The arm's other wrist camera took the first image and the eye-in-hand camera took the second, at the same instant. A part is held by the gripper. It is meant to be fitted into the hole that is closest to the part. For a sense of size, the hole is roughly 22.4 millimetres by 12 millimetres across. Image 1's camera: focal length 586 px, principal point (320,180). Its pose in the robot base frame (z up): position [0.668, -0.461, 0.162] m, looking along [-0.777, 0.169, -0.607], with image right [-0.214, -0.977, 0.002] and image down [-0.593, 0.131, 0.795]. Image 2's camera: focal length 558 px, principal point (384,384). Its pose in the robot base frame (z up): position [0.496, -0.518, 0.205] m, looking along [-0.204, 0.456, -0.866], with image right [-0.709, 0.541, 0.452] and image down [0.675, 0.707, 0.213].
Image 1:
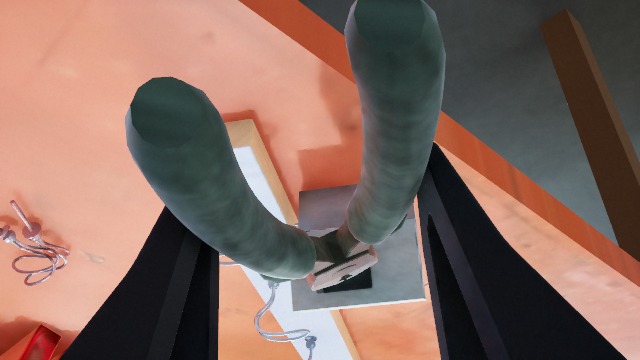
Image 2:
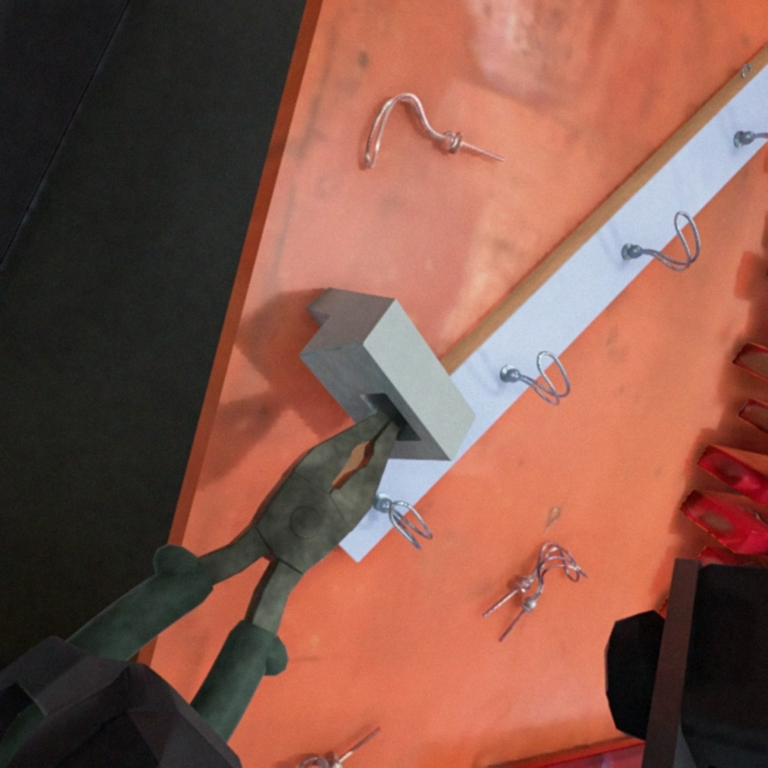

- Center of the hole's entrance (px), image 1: (342,275)
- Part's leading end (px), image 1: (343,274)
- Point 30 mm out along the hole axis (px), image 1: (329,269)
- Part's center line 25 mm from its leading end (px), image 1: (340,264)
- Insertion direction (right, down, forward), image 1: [0.20, 0.23, 0.95]
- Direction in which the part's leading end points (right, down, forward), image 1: [0.08, 0.30, 0.95]
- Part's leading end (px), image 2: (387,420)
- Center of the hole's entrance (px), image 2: (391,418)
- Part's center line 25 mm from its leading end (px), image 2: (339,475)
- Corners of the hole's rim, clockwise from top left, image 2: (359,394), (385,392), (422,441), (396,441)
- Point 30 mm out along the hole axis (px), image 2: (343,493)
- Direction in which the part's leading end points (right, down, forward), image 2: [0.57, -0.62, 0.54]
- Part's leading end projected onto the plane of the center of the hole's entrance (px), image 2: (390,417)
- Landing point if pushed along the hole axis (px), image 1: (343,275)
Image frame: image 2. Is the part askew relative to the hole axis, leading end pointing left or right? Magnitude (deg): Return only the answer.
8° right
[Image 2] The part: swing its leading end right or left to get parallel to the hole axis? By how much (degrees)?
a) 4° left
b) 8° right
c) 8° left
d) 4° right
c
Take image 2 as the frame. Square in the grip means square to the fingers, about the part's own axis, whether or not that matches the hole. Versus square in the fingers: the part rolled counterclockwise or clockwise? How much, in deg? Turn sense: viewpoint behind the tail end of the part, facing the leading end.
19° counterclockwise
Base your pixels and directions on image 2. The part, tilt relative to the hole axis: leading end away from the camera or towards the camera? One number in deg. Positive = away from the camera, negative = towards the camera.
1
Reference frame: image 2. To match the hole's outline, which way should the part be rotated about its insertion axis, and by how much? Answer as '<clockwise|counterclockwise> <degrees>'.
clockwise 19
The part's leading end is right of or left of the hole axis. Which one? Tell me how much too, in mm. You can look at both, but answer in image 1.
0 mm
